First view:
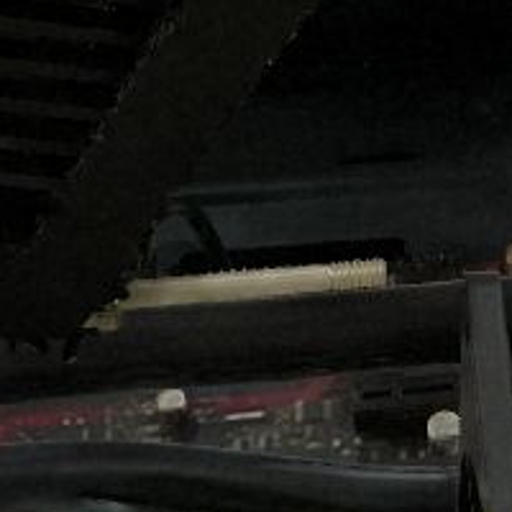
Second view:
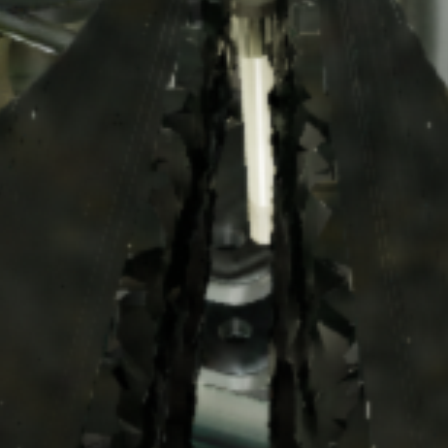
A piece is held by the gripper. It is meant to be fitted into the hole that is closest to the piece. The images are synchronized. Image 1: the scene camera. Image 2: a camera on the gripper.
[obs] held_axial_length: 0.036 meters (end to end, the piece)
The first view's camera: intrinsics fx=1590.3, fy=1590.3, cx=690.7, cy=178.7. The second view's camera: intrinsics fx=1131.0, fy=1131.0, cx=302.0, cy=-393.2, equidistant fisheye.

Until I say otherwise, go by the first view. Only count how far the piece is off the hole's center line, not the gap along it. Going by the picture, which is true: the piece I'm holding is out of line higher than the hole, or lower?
higher

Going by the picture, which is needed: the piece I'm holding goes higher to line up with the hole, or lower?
lower
